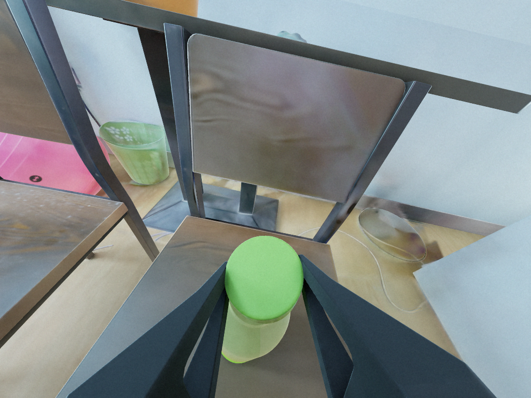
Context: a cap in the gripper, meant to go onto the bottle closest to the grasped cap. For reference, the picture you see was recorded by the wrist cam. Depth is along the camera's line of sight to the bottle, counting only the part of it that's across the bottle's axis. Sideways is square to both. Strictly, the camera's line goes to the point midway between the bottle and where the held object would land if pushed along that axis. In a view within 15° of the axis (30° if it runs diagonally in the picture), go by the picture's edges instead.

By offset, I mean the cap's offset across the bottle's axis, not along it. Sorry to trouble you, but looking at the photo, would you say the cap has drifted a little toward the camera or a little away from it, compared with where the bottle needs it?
away
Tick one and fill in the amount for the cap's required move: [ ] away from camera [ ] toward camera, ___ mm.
Toward camera, 5.0 mm
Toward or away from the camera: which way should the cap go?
Toward the camera
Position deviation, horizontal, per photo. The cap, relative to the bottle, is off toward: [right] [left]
Right
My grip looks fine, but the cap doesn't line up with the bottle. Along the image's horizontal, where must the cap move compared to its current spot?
To the left of it.
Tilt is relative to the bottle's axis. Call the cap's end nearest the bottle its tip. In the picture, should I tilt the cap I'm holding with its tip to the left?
Yes
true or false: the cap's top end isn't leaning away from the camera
true
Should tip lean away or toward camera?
toward
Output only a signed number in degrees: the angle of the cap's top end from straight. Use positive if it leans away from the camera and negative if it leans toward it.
-8.8
